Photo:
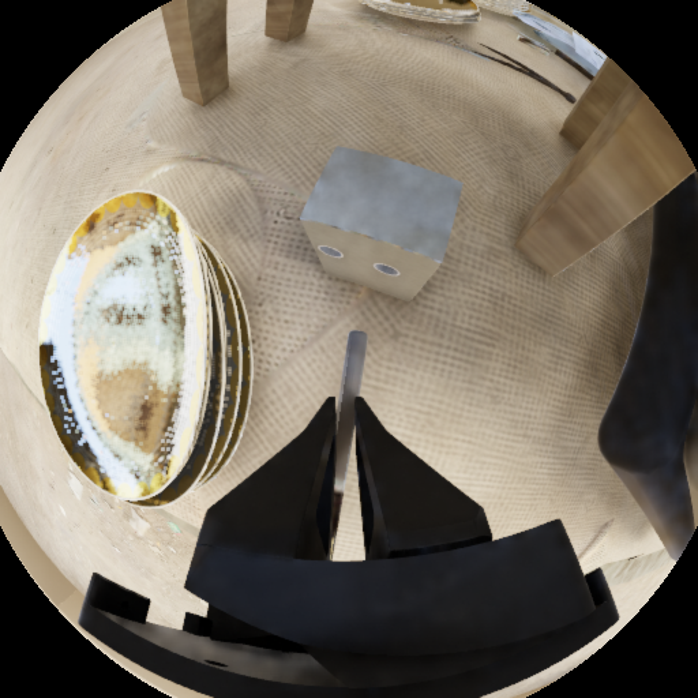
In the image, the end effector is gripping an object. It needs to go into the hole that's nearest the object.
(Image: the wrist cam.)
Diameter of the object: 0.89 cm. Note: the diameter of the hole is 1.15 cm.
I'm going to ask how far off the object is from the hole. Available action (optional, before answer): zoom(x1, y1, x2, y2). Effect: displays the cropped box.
zoom(260, 230, 490, 460)
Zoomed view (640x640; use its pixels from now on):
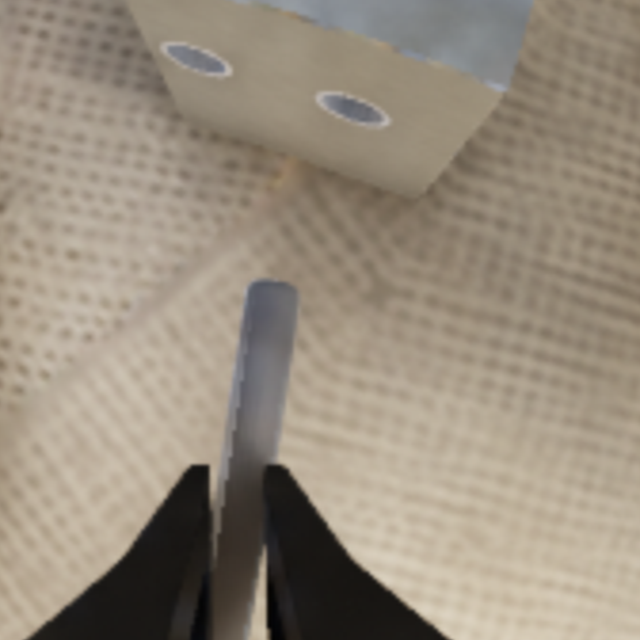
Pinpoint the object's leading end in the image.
(275, 282)
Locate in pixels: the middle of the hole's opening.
(352, 109)
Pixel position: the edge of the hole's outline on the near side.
(356, 99)
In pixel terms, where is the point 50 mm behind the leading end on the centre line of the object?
(228, 591)
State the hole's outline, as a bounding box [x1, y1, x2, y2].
[321, 94, 384, 124]
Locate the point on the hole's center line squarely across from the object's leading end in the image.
(288, 290)
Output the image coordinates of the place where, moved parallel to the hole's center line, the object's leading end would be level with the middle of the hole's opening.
(343, 91)
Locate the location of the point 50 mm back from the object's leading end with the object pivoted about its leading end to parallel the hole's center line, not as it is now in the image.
(171, 567)
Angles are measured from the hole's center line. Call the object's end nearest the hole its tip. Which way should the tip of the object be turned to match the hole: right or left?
Right
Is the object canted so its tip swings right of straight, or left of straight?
Left
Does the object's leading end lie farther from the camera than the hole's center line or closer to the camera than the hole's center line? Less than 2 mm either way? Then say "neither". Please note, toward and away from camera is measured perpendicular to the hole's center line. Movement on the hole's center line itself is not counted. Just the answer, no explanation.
Closer
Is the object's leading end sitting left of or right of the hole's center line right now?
Left
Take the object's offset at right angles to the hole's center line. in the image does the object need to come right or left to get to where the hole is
right
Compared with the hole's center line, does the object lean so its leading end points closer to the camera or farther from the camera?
Farther
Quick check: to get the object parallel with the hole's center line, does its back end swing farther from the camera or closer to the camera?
Farther
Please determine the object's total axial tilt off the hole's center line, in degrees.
12.8 deg
